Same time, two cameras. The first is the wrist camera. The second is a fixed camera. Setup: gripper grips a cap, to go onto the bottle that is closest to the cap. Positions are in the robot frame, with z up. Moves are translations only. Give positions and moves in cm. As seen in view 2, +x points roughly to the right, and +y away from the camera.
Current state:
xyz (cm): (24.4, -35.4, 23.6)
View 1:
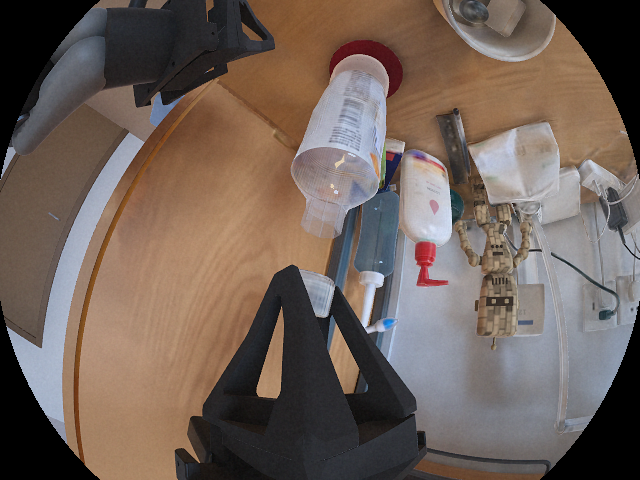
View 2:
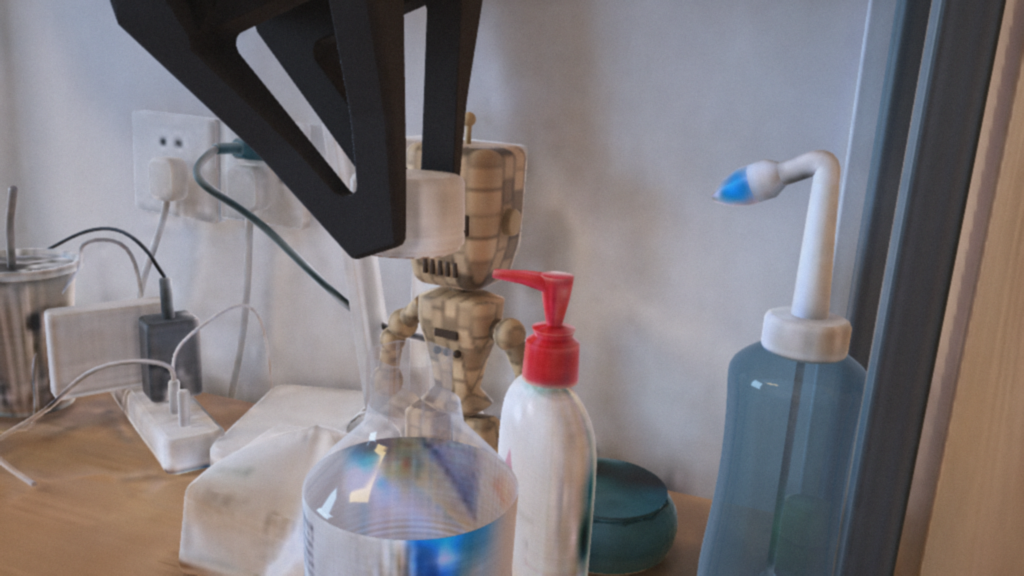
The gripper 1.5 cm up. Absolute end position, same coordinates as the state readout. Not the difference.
(24.4, -35.4, 25.1)

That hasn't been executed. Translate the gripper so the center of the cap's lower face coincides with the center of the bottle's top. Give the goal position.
(24.6, -35.4, 20.7)
